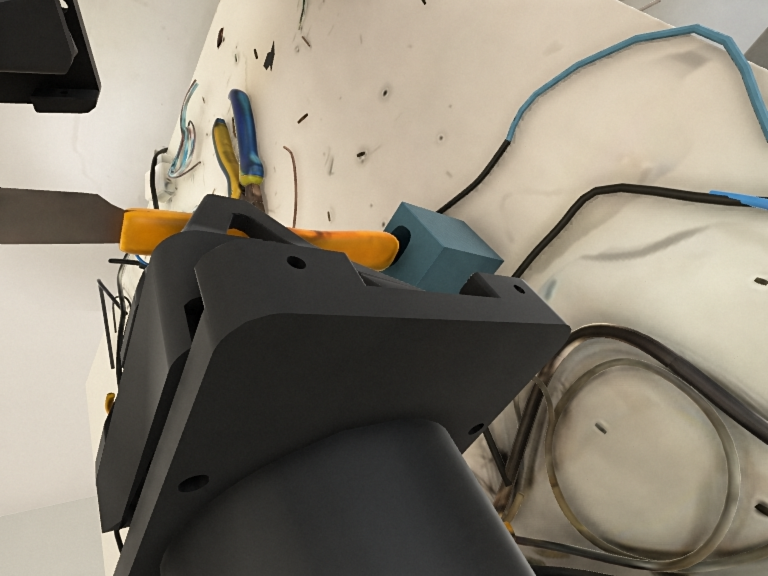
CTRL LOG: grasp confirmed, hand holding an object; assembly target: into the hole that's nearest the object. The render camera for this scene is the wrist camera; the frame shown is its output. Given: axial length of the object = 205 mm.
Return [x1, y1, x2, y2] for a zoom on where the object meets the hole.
[280, 190, 410, 320]
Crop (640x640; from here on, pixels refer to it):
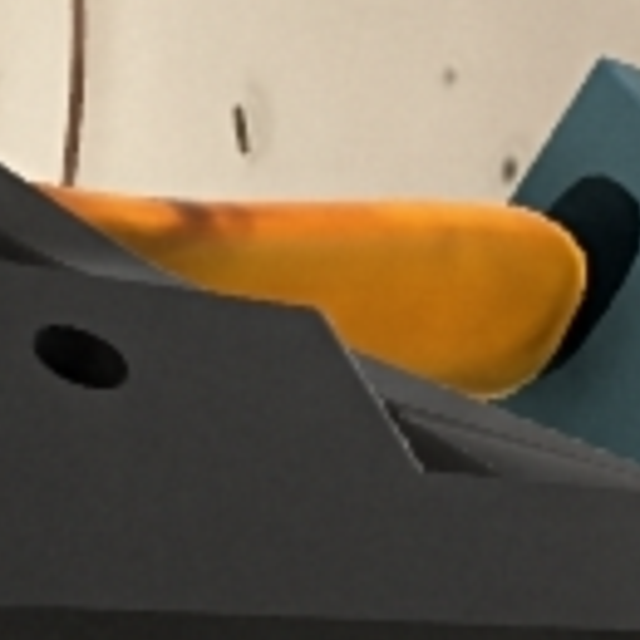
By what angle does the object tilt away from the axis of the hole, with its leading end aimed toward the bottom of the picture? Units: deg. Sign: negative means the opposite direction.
-5
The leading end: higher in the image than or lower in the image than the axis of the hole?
lower
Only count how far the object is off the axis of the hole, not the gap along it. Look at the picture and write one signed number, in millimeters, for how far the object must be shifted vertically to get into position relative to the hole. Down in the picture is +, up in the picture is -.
-3.2 mm
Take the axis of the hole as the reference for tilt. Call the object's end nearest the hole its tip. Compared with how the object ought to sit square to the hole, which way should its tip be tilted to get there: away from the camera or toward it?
Away from the camera
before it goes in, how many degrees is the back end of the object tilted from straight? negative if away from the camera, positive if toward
-2°
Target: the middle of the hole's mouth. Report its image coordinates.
[565, 276]
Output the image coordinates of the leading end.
[550, 310]
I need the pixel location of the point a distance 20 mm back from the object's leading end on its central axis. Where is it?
[371, 296]
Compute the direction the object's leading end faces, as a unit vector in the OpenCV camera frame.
[0.75, 0.00, 0.67]
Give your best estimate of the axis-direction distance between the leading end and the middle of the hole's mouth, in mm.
1.3
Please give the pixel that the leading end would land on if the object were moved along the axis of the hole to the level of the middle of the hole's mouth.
[560, 312]
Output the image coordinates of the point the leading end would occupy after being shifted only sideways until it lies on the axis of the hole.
[554, 274]
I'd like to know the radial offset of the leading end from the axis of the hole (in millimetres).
3.2
